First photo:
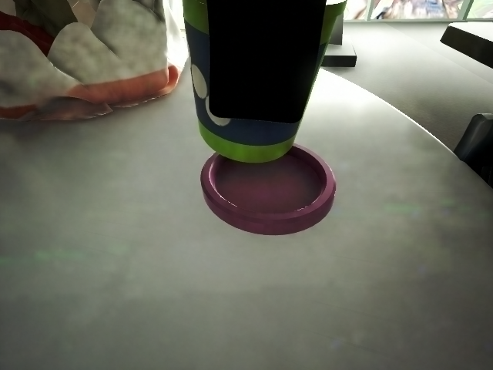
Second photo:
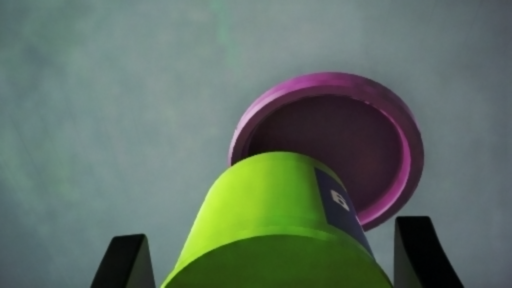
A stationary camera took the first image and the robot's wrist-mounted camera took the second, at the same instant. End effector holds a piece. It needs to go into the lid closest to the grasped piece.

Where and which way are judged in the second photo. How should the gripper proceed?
Tilt the piece's back end 5° left and 8° to the far side, pivoting on its leading end. Move the piece 11.2 mm right and 9.3 mm to the near side. Then push it straight in.
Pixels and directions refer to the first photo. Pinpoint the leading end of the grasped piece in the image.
(246, 131)
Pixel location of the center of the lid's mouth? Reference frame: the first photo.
(267, 171)
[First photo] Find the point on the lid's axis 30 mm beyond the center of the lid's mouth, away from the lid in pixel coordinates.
(270, 88)
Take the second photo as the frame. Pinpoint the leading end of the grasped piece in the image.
(275, 214)
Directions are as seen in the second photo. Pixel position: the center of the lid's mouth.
(323, 167)
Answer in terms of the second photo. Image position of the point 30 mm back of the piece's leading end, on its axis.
(278, 284)
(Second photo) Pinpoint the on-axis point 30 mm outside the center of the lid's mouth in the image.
(321, 240)
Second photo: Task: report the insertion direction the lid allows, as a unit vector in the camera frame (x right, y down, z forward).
[0.11, -0.49, 0.87]
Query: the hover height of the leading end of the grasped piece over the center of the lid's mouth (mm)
9.6 mm
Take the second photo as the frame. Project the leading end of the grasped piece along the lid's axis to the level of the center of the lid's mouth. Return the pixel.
(278, 193)
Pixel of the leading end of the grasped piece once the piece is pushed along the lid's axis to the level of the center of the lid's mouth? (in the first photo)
(247, 152)
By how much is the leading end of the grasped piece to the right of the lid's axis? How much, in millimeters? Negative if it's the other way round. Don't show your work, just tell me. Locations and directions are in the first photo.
-7.7
